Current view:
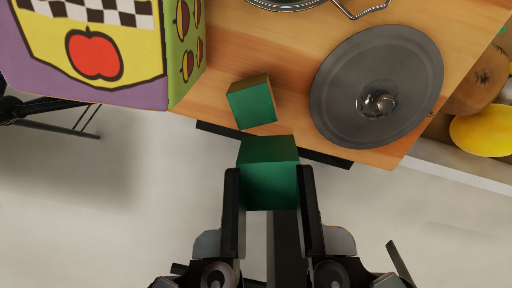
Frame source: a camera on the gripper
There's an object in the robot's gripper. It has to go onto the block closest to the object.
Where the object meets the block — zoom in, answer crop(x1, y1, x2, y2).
crop(170, 40, 350, 220)
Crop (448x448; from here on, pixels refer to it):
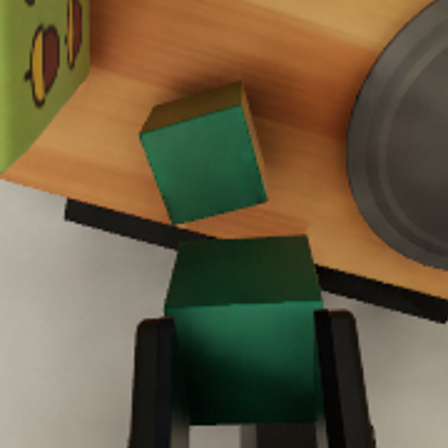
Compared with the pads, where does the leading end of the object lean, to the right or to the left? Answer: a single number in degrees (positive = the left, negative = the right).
-1
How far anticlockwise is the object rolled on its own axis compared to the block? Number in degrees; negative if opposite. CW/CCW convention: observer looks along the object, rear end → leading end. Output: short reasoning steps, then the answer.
Across its leading end, its midline runs from [186, 295] to [308, 289]
Matched to the block, that would run from [189, 305] to [307, 278]
So it's rolled about 12° clockwise
So: -12
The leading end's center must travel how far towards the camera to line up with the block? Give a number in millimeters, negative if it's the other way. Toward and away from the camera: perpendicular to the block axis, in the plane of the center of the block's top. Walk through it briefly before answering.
Leading end at [247, 292], block at [204, 169]
Gap along the axis ≈ 34.9 mm
Pushed straight on, it lands at [246, 226]
Its miss has a component of 53.9 px further from the camera
Scale that way ≈ 3.2 px/mm
Offset = 53.9 / 3.2 = 16.8 mm
So: +16.8
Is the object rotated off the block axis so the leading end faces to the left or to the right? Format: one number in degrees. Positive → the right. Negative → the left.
+1
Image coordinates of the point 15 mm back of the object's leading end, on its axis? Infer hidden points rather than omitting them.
[246, 326]
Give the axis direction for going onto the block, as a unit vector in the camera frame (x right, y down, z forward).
[0.05, -0.50, 0.86]
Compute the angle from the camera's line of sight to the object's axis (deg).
30
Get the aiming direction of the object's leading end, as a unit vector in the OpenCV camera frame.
[0.05, -0.45, 0.89]
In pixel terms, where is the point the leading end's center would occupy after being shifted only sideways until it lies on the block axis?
[195, 226]
